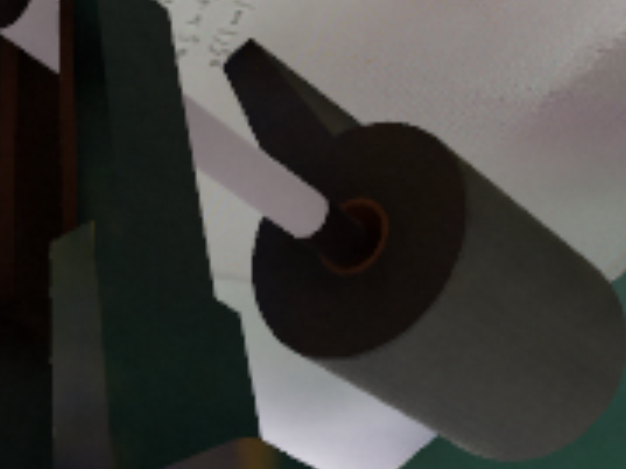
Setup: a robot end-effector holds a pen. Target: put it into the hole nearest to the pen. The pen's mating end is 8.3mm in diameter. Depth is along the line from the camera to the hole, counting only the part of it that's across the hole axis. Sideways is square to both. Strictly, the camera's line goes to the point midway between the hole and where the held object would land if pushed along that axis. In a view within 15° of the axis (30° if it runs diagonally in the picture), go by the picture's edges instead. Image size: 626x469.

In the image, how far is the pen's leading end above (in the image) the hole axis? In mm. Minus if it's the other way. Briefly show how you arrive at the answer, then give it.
Leading end at [347, 243], hole at [352, 236]
Gap along the axis ≈ 0.2 mm
Pushed straight in, it lands at [347, 244]
Its miss has a component of 9.3 px down in the image
Scale that way ≈ 6.02 px/mm
Offset = 9.3 / 6.02 = 1.5 mm
So: -1.5
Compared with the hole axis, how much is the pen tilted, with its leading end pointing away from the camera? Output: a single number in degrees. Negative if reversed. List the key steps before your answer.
Leading end at [347, 243]
50 mm back along its center line: [156, 107]
If it were straight, that would be at [149, 109]
The difference has a component of 4.4 px closer to the camera
At about 4.25 px/mm, that's 4.4 / 4.25 = 1.0 mm
Its tail end leans asin(1.0 / 50) = 1° that way, so its leading end points farther from the camera
So: 1
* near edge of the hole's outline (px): [375, 251]
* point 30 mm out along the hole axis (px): [240, 159]
